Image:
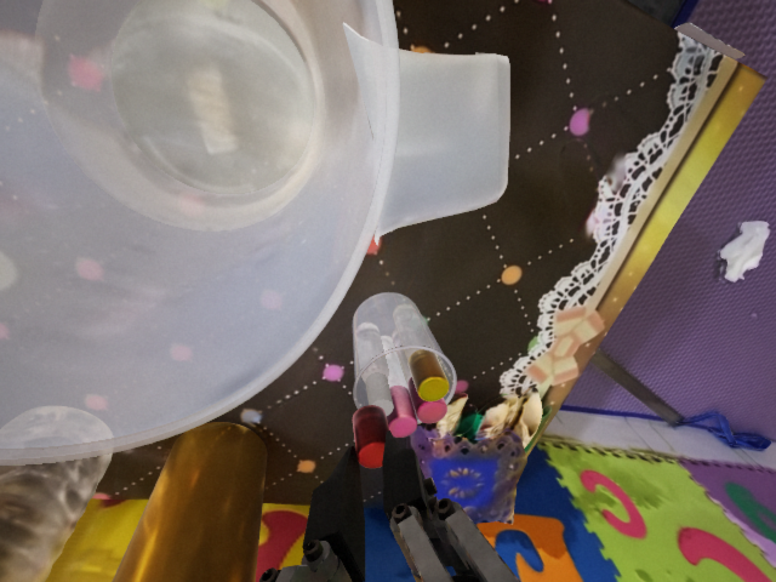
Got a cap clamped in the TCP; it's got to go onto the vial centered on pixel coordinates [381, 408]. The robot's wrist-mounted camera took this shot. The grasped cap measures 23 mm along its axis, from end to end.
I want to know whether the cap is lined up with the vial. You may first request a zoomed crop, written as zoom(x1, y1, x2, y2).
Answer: zoom(310, 370, 440, 500)
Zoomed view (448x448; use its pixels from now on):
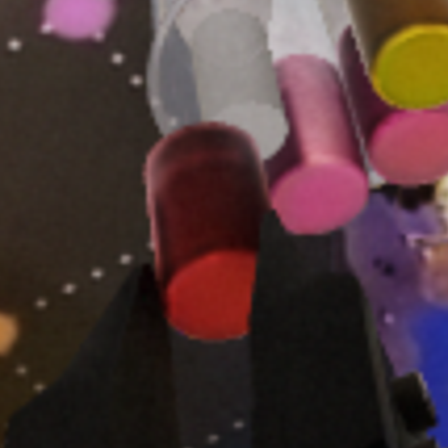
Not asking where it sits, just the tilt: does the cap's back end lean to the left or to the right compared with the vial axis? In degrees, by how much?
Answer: 1 deg right
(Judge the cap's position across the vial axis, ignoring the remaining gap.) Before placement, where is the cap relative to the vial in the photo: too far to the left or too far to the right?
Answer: It's too far to the left.
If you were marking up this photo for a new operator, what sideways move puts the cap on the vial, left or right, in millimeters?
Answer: Right, 7.0 mm
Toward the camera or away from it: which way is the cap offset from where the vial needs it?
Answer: Toward
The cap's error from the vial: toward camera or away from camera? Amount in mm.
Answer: Toward camera, 2.3 mm.
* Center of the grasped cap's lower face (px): x=203, y=164
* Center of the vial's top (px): x=246, y=134
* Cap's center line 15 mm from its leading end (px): x=217, y=248
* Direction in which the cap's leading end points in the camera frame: [-0.17, -0.46, 0.87]
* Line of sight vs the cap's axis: 47 deg
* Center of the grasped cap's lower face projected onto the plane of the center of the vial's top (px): x=198, y=132
